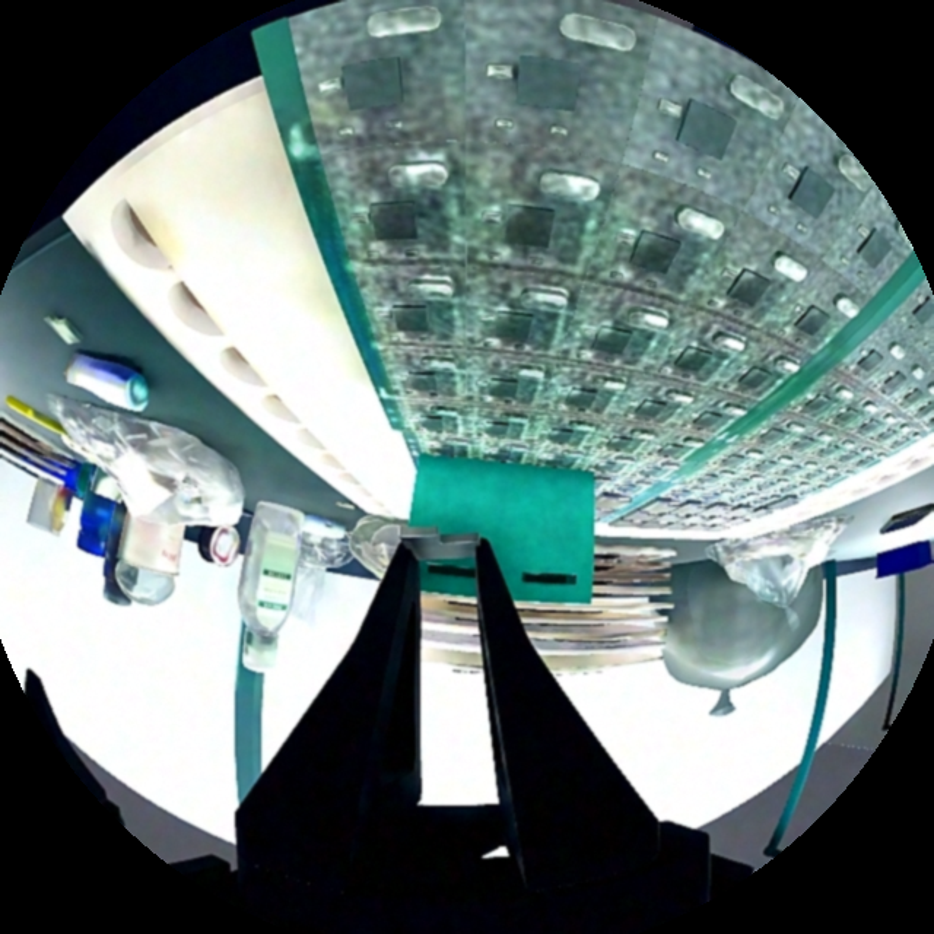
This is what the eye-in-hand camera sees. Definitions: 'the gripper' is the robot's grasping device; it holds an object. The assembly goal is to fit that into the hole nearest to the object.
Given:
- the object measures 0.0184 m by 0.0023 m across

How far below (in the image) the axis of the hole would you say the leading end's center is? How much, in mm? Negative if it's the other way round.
-3
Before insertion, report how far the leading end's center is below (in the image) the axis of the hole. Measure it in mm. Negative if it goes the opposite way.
-3
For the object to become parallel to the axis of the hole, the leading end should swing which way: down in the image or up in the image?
Up
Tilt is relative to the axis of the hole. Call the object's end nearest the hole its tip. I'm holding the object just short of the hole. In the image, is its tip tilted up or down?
Down
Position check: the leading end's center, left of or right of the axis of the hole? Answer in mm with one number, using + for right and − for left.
-2
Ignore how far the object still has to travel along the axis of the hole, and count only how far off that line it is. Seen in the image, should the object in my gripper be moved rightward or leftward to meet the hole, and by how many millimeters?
Rightward, 2 mm
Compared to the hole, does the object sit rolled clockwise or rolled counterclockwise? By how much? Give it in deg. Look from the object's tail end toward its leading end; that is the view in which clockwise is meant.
Counterclockwise, 9°
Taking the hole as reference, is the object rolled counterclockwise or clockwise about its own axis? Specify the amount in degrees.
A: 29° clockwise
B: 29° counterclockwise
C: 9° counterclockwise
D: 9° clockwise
C
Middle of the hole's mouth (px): (453,570)
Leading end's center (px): (445,555)
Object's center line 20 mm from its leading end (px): (439,530)
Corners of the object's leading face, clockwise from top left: (413,552), (478,549), (479,557), (413,560)
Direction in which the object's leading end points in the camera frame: [0.02, 0.51, 0.86]
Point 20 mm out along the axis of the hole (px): (451,567)
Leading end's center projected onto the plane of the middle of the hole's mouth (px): (448,561)
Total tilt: 11°
